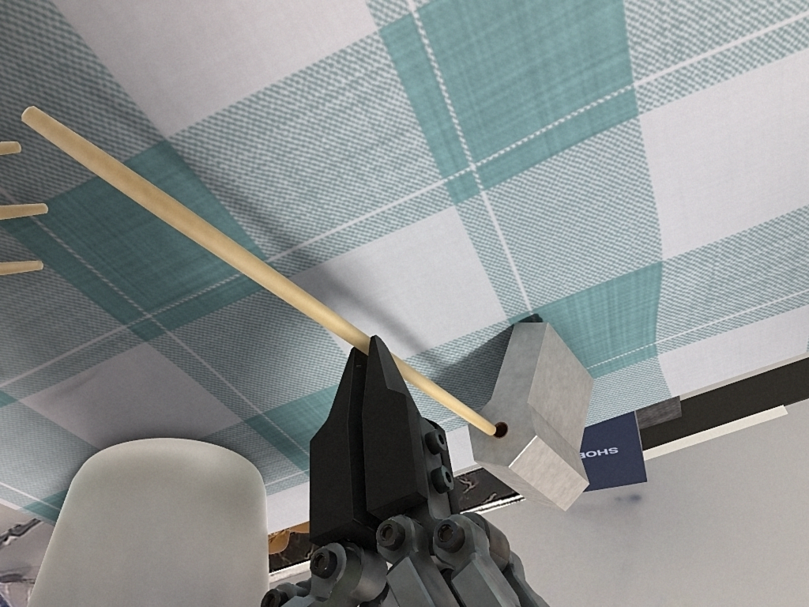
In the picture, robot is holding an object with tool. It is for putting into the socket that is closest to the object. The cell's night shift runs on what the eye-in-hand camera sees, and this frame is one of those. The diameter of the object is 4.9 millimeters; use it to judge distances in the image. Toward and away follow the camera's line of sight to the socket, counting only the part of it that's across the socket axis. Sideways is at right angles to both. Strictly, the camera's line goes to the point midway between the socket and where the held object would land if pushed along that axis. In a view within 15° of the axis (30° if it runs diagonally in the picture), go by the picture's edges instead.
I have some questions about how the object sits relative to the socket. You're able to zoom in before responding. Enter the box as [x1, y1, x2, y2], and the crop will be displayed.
[440, 360, 540, 460]
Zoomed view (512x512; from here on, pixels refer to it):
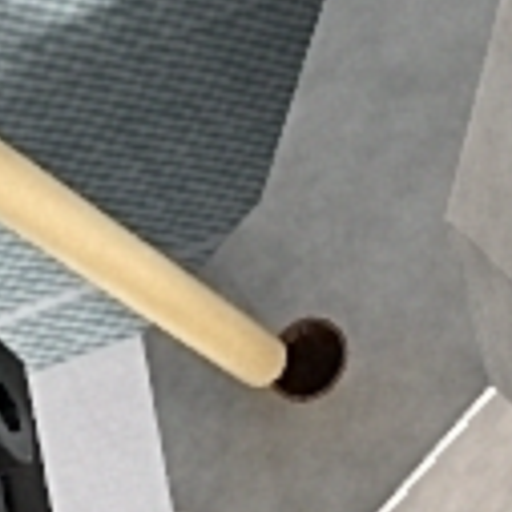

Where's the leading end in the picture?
(261,359)

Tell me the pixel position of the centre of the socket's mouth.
(307,359)

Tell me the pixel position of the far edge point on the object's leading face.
(240,342)

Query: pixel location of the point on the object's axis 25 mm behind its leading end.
(143,278)

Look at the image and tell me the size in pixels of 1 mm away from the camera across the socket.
9.8

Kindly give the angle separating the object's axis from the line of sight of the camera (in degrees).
26

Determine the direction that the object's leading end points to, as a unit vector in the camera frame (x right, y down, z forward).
[0.50, 0.44, 0.75]

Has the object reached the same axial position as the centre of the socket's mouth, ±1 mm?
Yes

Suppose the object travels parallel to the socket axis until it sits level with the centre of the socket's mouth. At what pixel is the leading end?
(263,361)

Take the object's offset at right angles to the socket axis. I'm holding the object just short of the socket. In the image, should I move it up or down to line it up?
up

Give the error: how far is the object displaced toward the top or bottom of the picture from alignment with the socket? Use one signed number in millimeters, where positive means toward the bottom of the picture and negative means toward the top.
+2.5 mm

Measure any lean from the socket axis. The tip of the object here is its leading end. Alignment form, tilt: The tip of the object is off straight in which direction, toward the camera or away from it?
The tip is off straight by 11° away from the camera.

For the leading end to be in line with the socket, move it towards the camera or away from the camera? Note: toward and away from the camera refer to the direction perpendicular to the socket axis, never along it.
Towards

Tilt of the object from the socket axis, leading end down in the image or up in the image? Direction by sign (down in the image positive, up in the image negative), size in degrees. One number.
-2
